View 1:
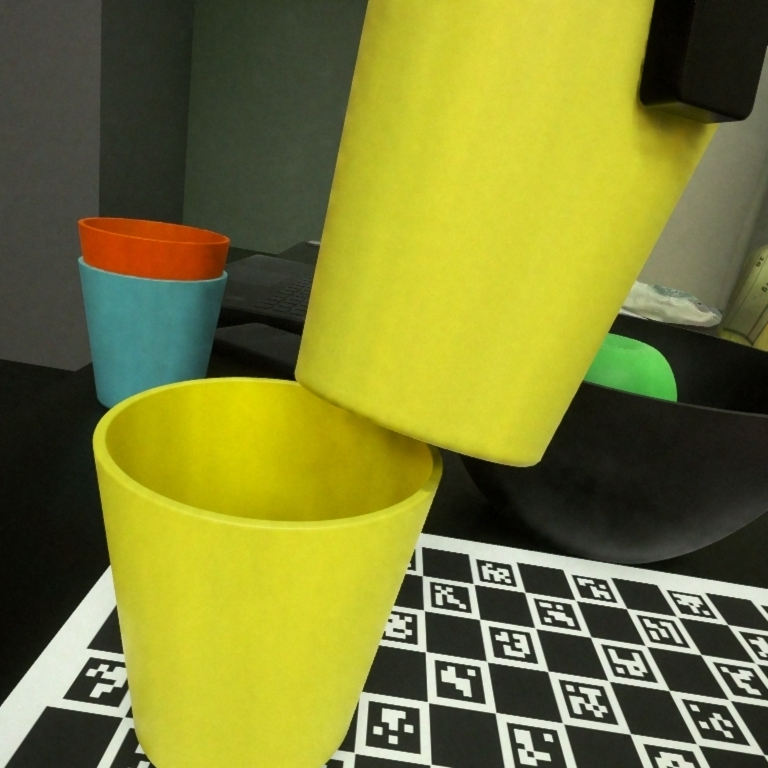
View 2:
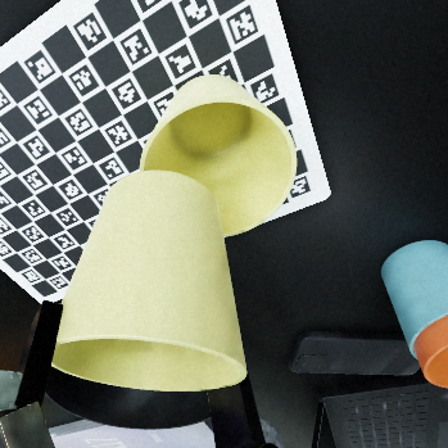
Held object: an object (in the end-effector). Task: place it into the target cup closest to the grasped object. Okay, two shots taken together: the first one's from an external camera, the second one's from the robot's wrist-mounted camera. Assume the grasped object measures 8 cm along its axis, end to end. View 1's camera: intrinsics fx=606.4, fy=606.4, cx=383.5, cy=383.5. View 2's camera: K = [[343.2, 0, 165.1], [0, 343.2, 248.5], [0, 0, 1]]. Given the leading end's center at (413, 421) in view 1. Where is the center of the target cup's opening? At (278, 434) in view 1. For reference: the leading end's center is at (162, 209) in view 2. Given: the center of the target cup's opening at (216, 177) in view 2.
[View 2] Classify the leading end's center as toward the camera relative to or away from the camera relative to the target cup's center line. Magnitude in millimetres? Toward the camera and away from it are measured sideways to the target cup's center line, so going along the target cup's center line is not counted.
away, 12.9 mm
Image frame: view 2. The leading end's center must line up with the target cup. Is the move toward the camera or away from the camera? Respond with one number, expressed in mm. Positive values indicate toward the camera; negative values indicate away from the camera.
+12.9
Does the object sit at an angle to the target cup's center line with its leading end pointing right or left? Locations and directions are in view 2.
right
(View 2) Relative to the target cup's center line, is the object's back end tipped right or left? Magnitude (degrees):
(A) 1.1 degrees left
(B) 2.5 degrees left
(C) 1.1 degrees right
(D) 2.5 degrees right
B
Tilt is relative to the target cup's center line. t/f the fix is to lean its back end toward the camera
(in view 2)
true
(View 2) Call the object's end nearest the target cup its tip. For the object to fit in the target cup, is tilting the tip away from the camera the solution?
Yes
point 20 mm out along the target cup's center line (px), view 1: (287, 352)
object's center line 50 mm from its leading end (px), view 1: (488, 210)
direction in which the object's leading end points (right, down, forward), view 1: [-0.33, 0.94, 0.07]
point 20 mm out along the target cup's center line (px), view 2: (219, 198)
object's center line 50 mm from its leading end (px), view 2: (151, 298)
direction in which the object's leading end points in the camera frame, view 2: [0.08, -0.84, 0.54]
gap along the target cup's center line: 8.9 mm
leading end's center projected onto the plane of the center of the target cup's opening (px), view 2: (163, 200)
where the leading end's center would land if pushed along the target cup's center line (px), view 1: (406, 456)
